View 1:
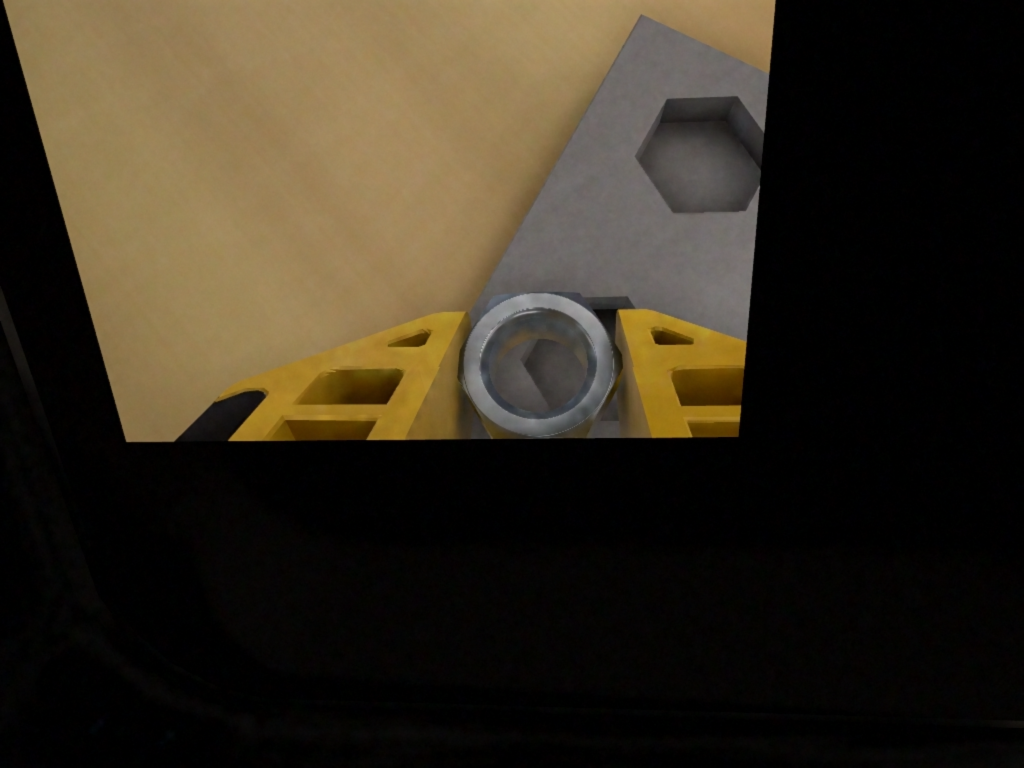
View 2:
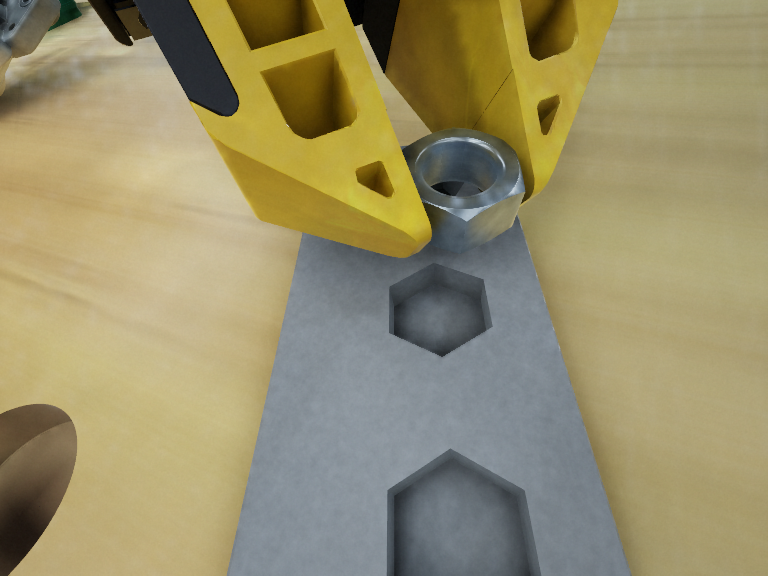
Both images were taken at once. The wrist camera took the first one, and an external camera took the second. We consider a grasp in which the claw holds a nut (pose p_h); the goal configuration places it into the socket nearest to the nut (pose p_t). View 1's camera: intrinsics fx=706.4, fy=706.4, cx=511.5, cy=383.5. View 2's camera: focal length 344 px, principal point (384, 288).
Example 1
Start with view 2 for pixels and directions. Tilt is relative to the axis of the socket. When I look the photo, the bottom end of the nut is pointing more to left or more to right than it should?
left
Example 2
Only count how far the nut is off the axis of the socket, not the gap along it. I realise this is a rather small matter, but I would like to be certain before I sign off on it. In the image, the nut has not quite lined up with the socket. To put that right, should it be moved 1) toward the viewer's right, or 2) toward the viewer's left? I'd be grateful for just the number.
2
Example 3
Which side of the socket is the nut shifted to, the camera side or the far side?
The far side, 11.9 mm.
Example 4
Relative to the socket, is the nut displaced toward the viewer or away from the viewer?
Away from the viewer
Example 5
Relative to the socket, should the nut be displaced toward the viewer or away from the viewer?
Toward the viewer
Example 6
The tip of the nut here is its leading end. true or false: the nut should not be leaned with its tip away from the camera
true
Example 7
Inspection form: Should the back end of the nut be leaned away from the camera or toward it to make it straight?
The back end should be leaned 6° away from the camera.
